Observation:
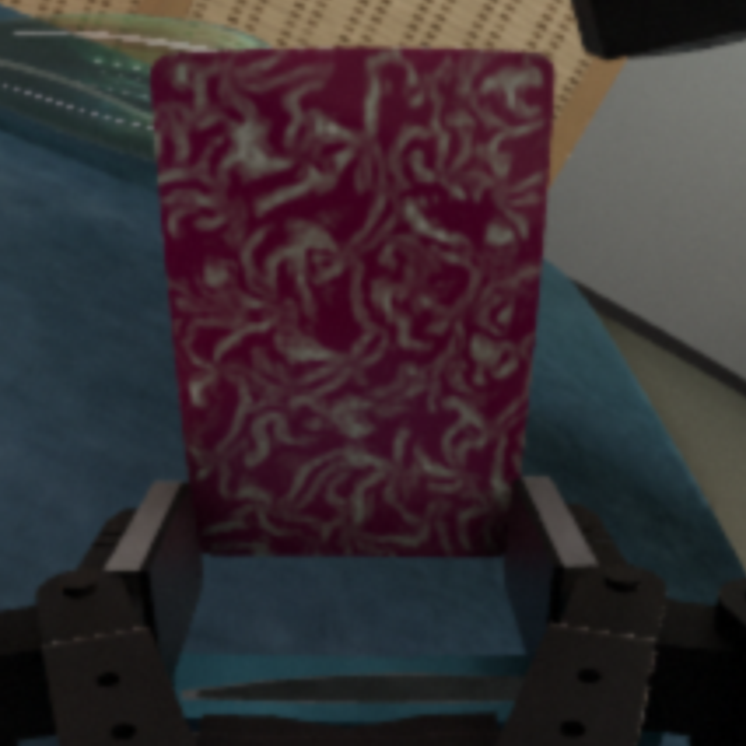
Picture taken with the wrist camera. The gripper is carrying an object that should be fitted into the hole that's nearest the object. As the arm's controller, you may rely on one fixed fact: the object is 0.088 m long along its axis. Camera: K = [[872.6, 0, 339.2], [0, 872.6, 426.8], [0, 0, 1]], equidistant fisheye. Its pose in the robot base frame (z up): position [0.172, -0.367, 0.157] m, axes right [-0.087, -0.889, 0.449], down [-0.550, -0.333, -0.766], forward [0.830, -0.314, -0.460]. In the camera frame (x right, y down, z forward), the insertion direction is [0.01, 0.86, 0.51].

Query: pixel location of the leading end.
[354, 556]
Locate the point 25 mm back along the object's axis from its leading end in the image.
[354, 438]
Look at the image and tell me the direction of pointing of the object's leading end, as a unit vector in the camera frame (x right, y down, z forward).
[0.01, 0.86, 0.50]
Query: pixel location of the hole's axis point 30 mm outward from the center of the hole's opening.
[402, 538]
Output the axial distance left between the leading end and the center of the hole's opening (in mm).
2
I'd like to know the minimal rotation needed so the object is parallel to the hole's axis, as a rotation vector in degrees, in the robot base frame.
[0, 0, 0]
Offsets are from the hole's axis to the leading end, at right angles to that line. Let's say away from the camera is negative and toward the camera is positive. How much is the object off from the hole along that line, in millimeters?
-30 mm
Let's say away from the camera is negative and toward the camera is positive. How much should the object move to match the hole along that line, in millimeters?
+30 mm
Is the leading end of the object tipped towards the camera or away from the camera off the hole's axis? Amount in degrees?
0 degrees
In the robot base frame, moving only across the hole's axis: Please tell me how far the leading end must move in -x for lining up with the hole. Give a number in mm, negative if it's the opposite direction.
+31
